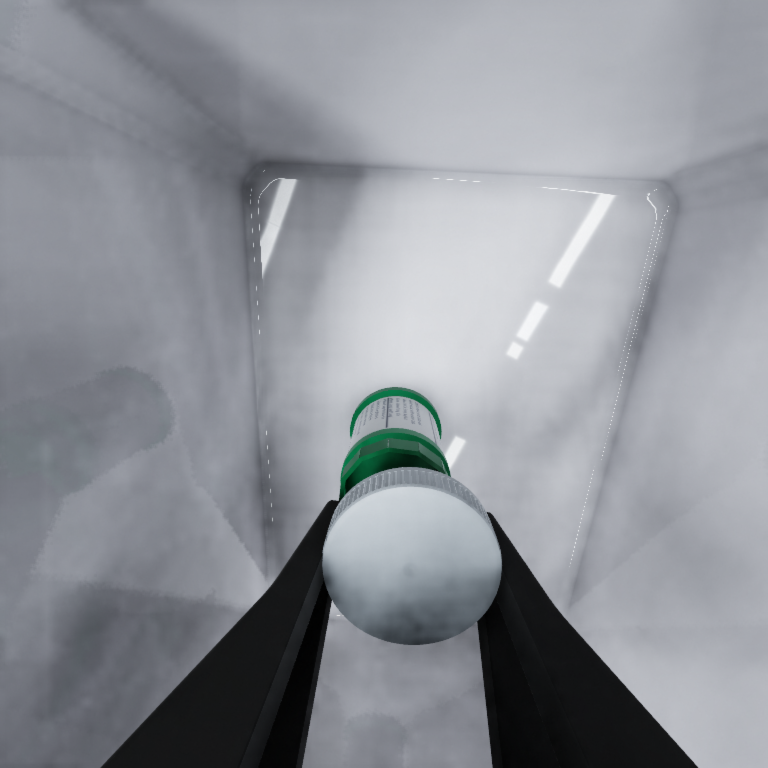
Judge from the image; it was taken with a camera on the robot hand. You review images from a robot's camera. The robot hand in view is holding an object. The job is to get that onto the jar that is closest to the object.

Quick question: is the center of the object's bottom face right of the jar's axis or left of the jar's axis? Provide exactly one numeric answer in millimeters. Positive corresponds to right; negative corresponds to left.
4
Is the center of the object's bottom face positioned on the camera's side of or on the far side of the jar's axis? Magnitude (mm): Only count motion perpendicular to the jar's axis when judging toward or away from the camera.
2 mm to the camera's side
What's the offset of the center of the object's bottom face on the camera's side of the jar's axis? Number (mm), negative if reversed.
2
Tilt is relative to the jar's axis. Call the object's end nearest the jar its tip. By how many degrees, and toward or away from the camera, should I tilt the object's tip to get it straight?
7 degrees, toward the camera.
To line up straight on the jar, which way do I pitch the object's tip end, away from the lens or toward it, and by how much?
Toward the lens, 7°
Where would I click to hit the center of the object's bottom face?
[410, 544]
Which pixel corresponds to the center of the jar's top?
[395, 498]
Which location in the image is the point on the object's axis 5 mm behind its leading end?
[410, 557]
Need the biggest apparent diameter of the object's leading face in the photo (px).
166
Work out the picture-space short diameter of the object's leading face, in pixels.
148
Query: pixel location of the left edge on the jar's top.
[337, 499]
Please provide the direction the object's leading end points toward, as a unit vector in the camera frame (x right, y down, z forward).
[0.05, -0.19, 0.98]
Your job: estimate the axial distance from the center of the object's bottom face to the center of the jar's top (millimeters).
21
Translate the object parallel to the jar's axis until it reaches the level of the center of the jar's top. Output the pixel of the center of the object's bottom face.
[407, 493]
